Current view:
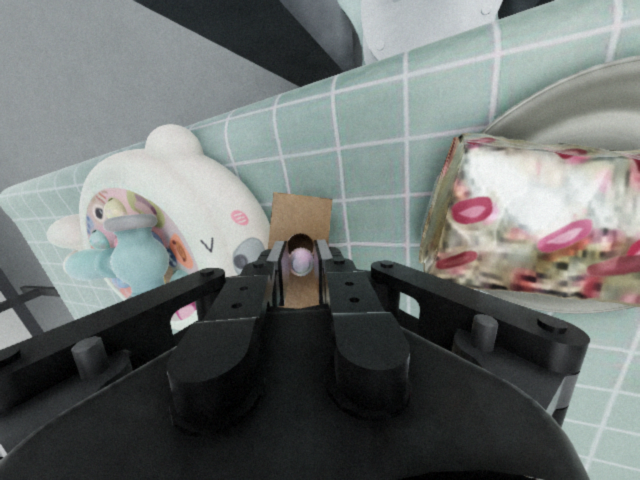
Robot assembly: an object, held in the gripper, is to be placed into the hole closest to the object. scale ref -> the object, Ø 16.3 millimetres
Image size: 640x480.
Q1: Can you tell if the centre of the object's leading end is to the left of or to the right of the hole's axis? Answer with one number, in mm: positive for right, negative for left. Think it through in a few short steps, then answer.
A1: Leading end at (301, 259), hole at (300, 247)
Gap along the axis ≈ 0.4 mm
Pushed straight in, it lands at (301, 259)
Its miss has a component of 0.7 px right
Scale that way ≈ 1.55 px/mm
Offset = 0.7 / 1.55 = 0.5 mm
So: 0.5

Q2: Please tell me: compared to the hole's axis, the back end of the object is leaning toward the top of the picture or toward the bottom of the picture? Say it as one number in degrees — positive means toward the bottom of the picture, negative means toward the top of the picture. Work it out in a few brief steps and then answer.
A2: Leading end at (301, 259)
20 mm back along its center line: (301, 263)
If it were straight, that would be at (301, 263)
The difference has a component of 0.4 px toward the top of the picture
At about 1.78 px/mm, that's 0.4 / 1.78 = 0.2 mm
Its back end leans asin(0.2 / 20) = 1° that way, so its leading end points toward the bottom of the picture
So: -1

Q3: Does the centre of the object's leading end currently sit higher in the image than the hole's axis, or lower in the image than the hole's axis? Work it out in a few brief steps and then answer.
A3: Leading end at (301, 259), hole at (300, 247)
Gap along the axis ≈ 0.4 mm
Pushed straight in, it lands at (301, 259)
Its miss has a component of 12.1 px toward the bottom of the picture
Scale that way ≈ 1.55 px/mm
Offset = 12.1 / 1.55 = 7.8 mm
So: Lower

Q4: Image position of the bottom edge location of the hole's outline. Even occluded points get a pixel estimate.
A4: (300, 262)

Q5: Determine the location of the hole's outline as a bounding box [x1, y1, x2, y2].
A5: [285, 233, 314, 262]

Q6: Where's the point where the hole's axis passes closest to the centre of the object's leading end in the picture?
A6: (300, 247)

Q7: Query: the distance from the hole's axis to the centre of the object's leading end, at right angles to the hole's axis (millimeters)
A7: 7.8
